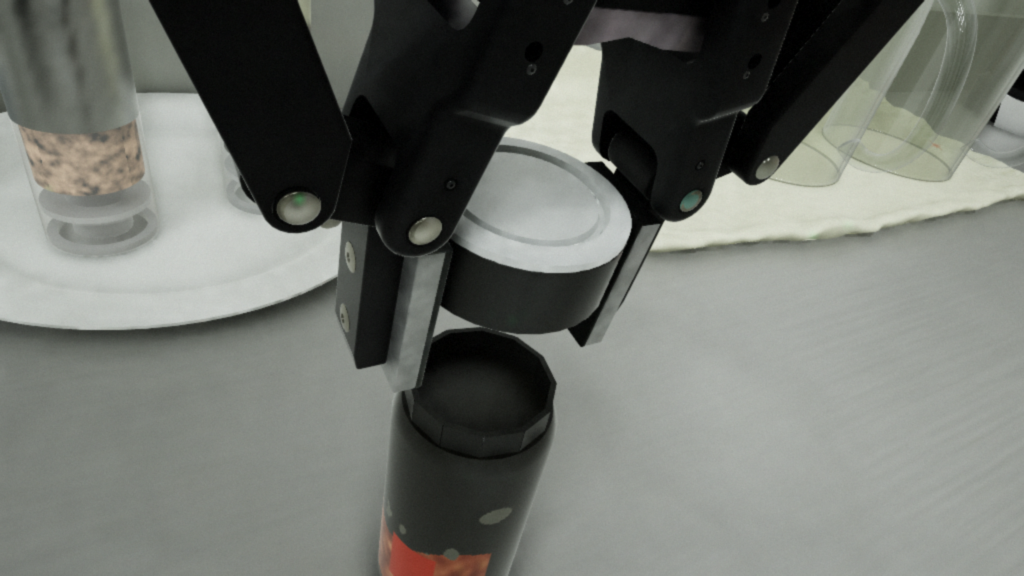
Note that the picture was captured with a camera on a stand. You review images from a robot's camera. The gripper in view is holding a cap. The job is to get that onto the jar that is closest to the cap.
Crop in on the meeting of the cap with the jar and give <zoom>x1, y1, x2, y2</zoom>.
<zoom>250, 90, 700, 540</zoom>
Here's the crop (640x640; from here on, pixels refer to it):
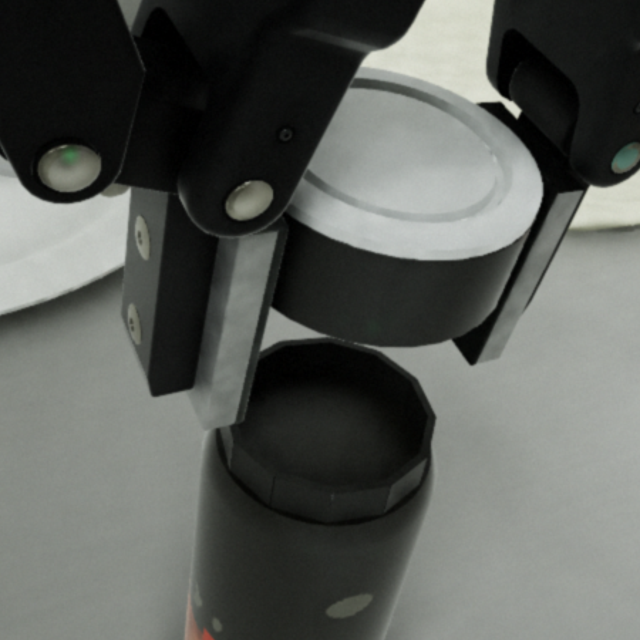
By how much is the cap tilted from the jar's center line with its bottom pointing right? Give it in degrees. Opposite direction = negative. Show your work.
Bottom at x=364, y=242
10 mm back along its center line: x=381, y=186
If it were straight, that would be at x=377, y=182
The difference has a component of 4.6 px right
At about 7.37 px/mm, that's 4.6 / 7.37 = 0.6 mm
Its top leans asin(0.6 / 10) = 3° that way, so its bottom points left
Answer: -3
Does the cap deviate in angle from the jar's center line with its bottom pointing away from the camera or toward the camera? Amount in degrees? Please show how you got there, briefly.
Bottom at x=364, y=242
10 mm back along its center line: x=381, y=186
If it were straight, that would be at x=377, y=182
The difference has a component of 2.5 px toward the camera
At about 3.72 px/mm, that's 2.5 / 3.72 = 0.7 mm
Its top leans asin(0.7 / 10) = 4° that way, so its bottom points away from the camera
Answer: 4 degrees away
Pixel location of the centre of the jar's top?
x=331, y=407
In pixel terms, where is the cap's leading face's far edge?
x=381, y=165
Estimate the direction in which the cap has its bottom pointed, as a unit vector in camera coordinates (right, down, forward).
[-0.23, 0.73, 0.64]
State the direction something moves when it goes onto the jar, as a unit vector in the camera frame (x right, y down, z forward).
[-0.18, 0.79, 0.59]
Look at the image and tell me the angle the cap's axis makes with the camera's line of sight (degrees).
52
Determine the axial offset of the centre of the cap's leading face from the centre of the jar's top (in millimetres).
34.0
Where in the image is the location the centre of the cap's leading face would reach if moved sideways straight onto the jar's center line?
x=366, y=241
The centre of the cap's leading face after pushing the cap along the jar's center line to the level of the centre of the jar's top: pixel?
x=329, y=409
